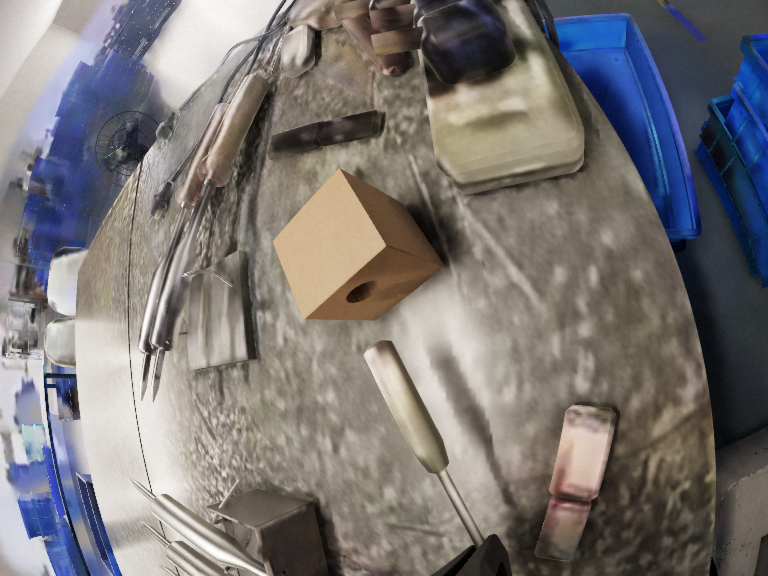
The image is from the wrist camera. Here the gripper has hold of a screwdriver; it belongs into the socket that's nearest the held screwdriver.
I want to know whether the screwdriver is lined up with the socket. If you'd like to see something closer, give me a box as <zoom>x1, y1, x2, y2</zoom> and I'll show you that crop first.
<zoom>250, 260, 490, 500</zoom>
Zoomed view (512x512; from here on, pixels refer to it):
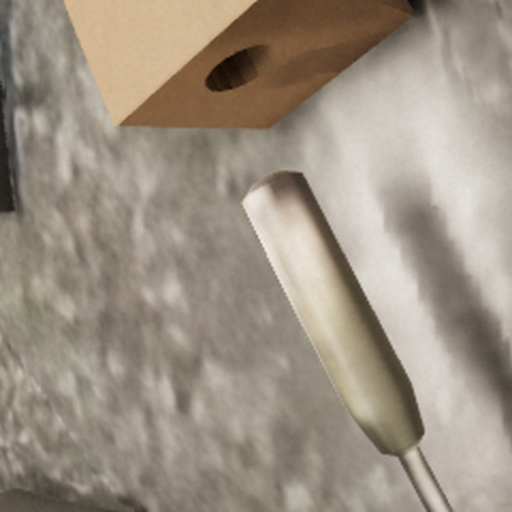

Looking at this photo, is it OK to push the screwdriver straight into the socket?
No. Tilt the screwdriver's rear end 4° nearer to the camera, pivoting on its leading end. Move the screwdriver 5.7 mm to the right and 8.2 mm nearer to the camera. Then slide it straight in.
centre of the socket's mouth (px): [242, 68]
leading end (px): [268, 179]
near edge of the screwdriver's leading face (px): [265, 174]
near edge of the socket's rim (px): [235, 52]
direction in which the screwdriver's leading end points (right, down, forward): [-0.44, -0.84, 0.32]
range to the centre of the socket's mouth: 15.0 cm
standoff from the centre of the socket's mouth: 21.3 mm
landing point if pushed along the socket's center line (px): [225, 94]
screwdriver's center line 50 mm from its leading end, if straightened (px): [383, 397]
